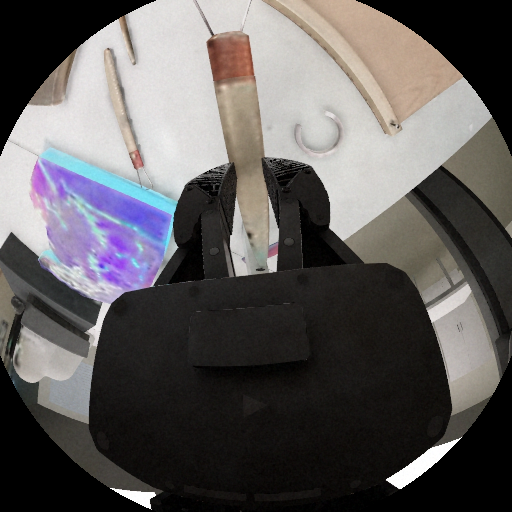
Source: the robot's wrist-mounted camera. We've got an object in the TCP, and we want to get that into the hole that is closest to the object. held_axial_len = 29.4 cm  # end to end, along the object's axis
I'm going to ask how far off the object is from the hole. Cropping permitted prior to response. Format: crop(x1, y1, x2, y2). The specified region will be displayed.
crop(190, 210, 290, 310)
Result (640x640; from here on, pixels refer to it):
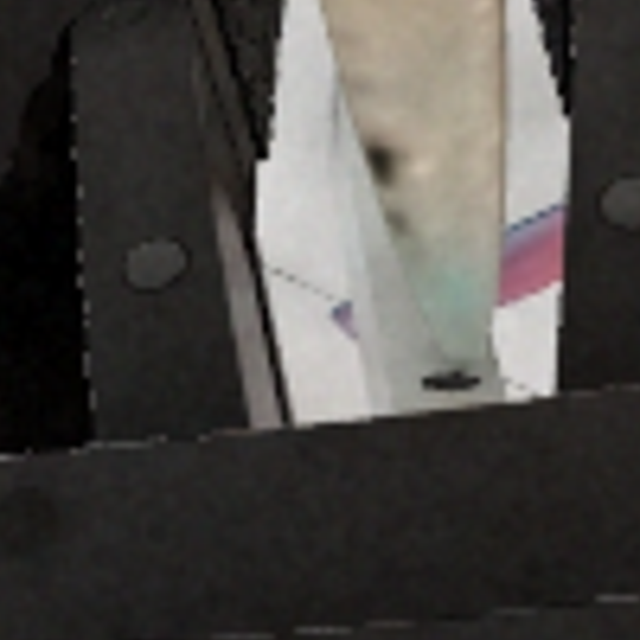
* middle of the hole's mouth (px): (450, 382)
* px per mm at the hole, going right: 4.9
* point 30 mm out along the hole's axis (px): (465, 285)
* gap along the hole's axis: 2.4 mm
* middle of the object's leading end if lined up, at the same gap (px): (452, 375)
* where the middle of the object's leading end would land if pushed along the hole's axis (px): (466, 375)

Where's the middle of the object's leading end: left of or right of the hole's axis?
right

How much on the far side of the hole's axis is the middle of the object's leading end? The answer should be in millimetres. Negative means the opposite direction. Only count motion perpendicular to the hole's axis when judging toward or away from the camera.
2.4

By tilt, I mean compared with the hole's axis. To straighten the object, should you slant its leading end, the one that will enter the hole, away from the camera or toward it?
toward
